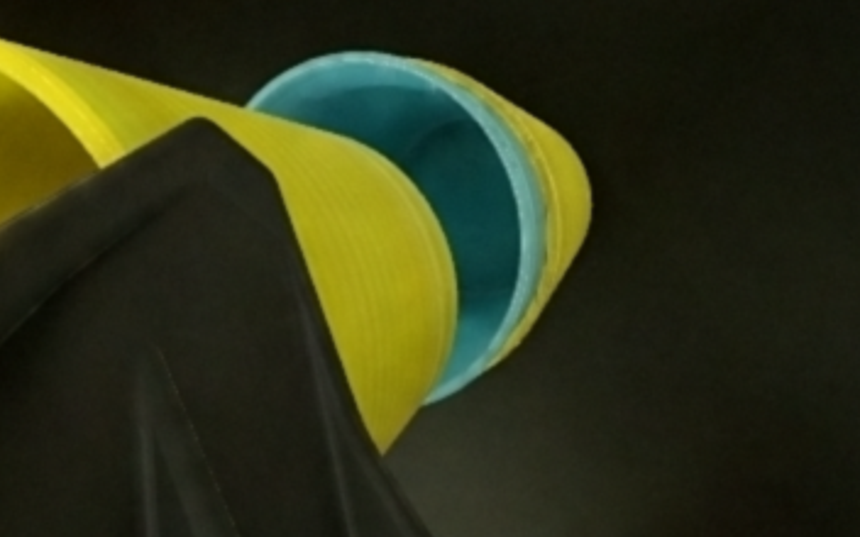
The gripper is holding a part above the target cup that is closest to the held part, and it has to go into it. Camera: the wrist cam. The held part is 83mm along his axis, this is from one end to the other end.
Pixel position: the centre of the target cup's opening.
(349, 231)
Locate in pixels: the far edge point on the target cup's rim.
(218, 265)
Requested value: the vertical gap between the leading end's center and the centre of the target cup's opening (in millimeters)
35.1 mm
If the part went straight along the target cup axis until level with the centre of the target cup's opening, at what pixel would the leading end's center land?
(393, 259)
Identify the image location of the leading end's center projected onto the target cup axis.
(262, 249)
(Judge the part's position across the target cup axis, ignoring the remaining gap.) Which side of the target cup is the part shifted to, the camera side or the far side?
The camera side, 8.2 mm.
